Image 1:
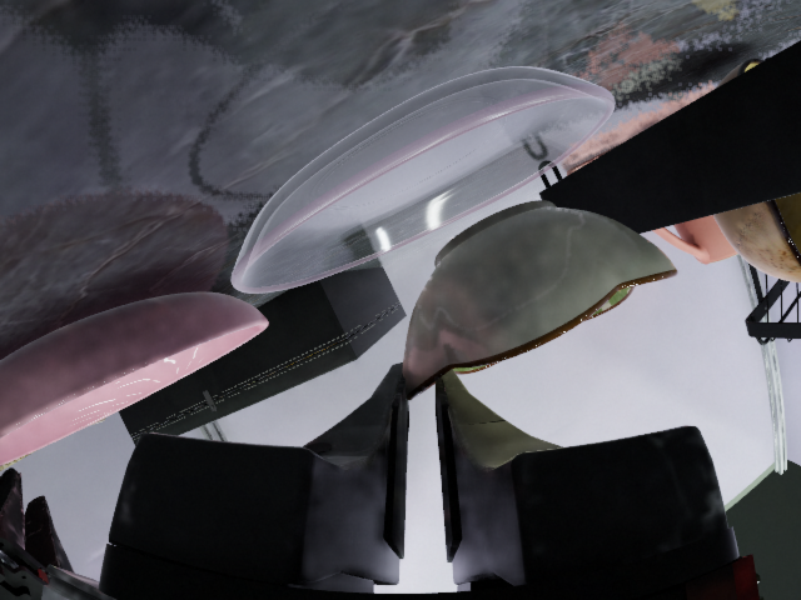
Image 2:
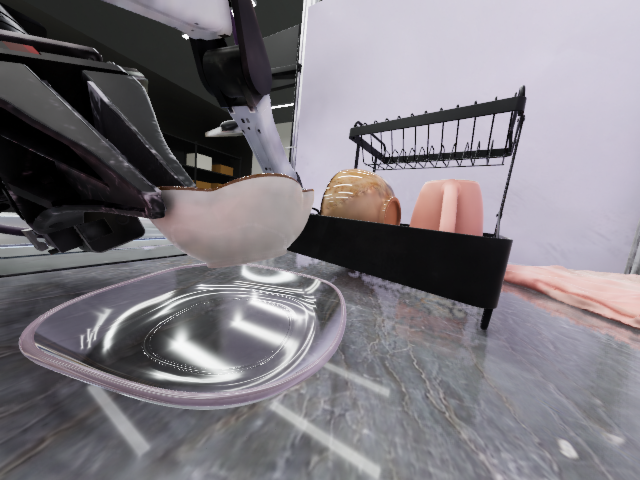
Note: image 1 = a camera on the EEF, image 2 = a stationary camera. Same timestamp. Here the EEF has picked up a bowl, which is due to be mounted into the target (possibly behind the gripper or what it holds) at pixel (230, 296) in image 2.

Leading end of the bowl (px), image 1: (495, 236)
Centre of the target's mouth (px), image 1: (436, 203)
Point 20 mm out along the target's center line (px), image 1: (460, 251)
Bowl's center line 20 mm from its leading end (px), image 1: (519, 285)
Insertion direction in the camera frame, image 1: [-0.44, -0.90, -0.02]
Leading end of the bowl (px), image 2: (249, 259)
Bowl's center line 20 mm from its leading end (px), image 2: (244, 230)
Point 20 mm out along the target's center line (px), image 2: (232, 264)
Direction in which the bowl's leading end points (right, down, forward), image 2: [0.15, 0.99, 0.04]
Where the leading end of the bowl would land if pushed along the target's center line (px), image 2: (247, 289)
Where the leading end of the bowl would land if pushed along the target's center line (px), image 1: (470, 187)

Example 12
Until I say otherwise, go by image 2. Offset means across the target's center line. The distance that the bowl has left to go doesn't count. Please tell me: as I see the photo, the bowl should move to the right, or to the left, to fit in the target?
To the left

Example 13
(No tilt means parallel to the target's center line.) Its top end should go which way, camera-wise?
Toward the camera.

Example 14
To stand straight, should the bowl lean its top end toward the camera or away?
toward

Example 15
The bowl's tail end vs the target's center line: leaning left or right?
Left

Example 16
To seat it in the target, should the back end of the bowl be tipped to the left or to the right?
right

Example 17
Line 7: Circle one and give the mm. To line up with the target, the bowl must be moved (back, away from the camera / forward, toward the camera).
Forward, toward the camera, 10 mm

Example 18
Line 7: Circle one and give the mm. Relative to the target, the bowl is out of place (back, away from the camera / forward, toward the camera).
Back, away from the camera, 10 mm

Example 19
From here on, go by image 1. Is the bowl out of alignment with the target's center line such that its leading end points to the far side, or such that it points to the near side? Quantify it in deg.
15° to the far side

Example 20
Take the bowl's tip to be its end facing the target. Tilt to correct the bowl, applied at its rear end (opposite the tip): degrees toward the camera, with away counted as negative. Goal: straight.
-15°
